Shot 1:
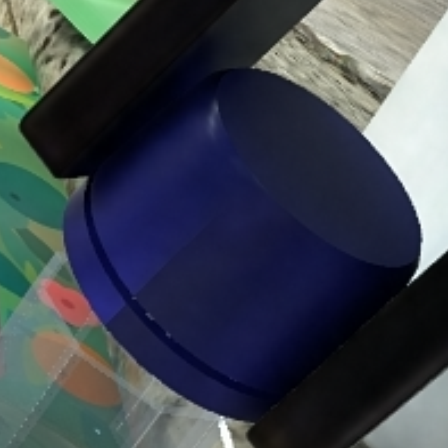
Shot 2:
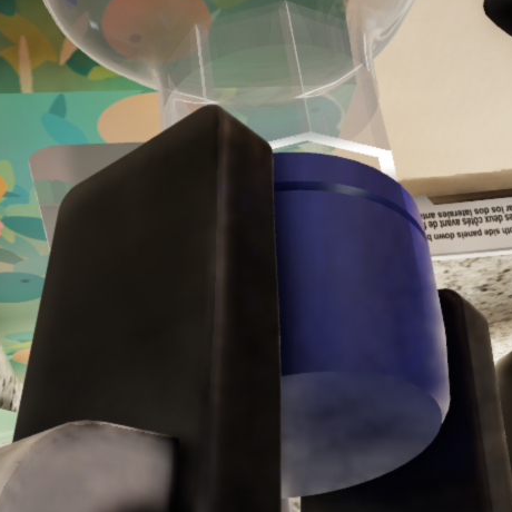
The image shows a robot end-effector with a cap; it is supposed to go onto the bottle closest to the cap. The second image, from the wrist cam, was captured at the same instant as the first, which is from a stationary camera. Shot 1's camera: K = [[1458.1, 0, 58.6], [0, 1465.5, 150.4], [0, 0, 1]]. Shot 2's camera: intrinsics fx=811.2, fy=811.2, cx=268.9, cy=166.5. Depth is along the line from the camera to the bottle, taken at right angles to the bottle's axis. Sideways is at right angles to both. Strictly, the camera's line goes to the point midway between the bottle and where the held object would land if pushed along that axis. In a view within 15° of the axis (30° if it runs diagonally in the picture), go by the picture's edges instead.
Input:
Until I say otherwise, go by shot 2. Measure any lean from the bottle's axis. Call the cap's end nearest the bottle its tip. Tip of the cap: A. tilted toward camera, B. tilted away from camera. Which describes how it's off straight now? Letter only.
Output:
B
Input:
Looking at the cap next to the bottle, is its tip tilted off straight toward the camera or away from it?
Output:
Its tip is tilted off away from the camera.
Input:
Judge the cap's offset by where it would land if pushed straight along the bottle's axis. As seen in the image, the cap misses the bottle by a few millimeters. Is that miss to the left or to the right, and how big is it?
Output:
To the left, 2.2 mm
